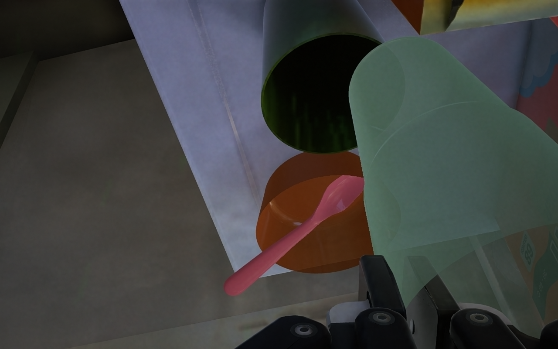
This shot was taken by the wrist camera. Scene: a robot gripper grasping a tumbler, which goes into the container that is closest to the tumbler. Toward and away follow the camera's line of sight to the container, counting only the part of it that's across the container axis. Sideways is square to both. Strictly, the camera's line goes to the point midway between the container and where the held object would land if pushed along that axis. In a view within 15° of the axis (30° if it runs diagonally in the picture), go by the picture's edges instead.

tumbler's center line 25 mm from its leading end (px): (415, 111)
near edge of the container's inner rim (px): (309, 40)
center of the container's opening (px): (333, 98)
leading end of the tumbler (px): (401, 86)
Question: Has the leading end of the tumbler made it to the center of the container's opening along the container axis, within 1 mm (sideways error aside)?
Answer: no
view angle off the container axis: 37°
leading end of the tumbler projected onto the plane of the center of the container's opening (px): (393, 68)
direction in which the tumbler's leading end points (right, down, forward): [-0.07, -0.59, 0.81]
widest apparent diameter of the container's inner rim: 142 px
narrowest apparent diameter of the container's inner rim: 114 px
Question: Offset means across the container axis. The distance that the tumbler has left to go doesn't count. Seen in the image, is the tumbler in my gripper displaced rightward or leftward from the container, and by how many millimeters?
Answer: Rightward, 34 mm
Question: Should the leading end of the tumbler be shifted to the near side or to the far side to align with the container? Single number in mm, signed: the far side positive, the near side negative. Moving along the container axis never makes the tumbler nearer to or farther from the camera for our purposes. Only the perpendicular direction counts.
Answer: 4
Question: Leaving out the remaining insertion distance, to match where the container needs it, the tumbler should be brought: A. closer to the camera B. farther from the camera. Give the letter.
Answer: B
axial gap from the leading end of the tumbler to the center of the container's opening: 17 mm
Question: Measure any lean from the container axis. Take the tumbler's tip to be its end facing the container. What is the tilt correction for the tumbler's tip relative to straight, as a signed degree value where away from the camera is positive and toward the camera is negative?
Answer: -7°
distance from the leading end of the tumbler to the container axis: 35 mm
